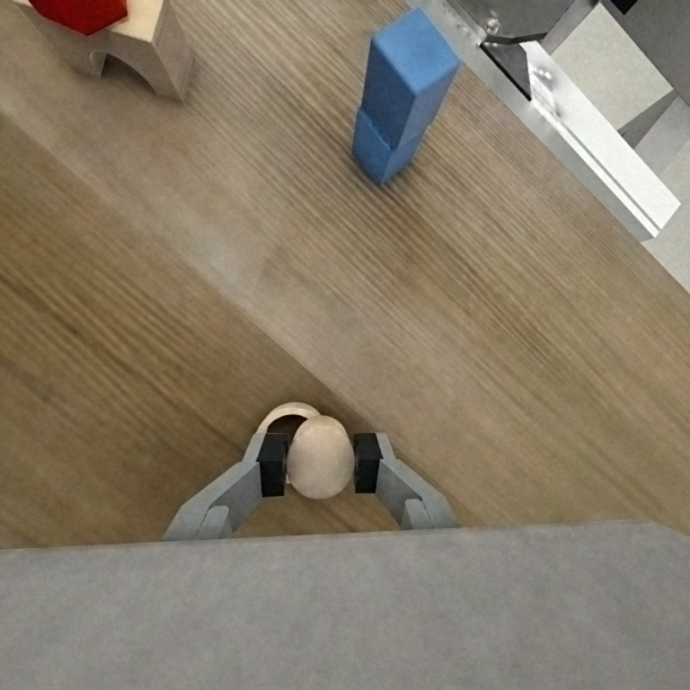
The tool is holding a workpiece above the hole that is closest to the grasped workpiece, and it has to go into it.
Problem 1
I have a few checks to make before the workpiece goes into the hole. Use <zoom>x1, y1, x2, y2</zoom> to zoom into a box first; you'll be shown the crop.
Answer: <zoom>190, 310, 380, 500</zoom>
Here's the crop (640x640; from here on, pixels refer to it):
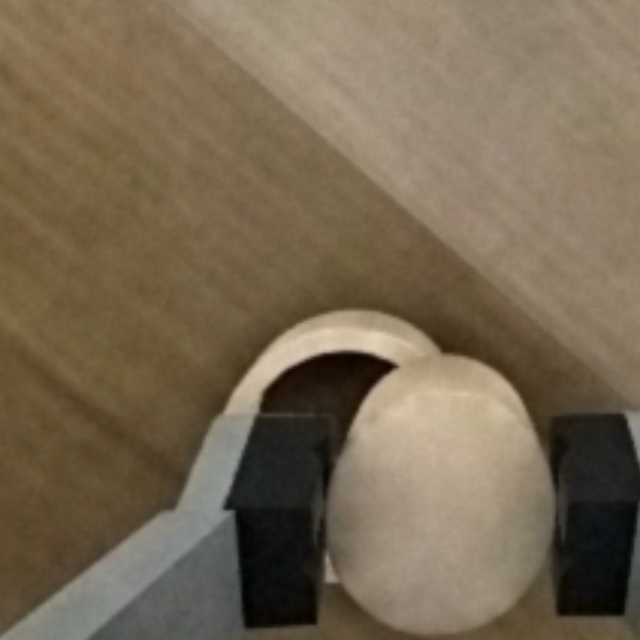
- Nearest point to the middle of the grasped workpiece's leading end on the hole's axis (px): (340, 460)
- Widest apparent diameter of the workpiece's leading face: 191 px
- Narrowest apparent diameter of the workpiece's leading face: 180 px
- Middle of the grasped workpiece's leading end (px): (441, 446)
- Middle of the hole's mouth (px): (341, 454)
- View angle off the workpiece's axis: 15°
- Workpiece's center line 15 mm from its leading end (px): (441, 477)
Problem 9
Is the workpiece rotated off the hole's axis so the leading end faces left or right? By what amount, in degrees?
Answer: 1° right
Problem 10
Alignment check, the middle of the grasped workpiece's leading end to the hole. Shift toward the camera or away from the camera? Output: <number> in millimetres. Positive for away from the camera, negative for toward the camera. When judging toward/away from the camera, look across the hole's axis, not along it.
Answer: 3.8
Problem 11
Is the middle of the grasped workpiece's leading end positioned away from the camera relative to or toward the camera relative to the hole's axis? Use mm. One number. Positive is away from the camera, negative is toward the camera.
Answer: -3.8
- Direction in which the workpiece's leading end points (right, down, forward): [-0.10, 0.13, 0.99]
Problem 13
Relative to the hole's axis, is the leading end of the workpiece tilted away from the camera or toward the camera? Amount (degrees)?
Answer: 6° away
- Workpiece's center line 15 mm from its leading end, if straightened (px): (442, 488)
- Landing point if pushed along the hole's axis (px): (441, 441)
